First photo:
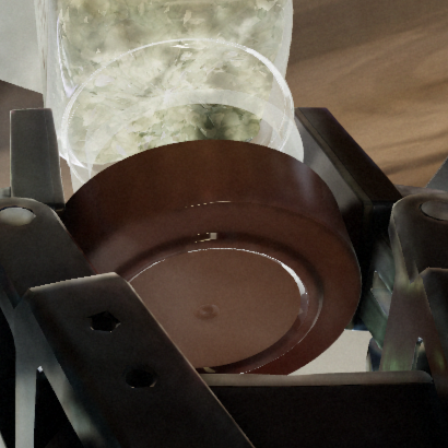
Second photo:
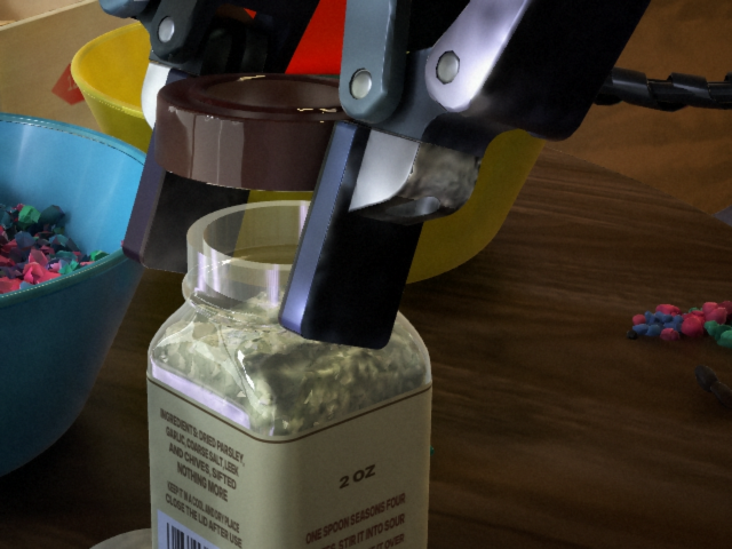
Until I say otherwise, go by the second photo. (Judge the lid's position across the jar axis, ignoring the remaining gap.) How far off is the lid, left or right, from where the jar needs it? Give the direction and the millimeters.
2.1 mm left
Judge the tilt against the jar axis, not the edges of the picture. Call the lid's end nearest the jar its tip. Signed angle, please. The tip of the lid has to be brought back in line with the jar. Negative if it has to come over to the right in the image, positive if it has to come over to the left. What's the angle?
-3°
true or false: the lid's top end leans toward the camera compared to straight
false
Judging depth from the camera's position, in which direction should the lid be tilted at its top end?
Toward the camera's position
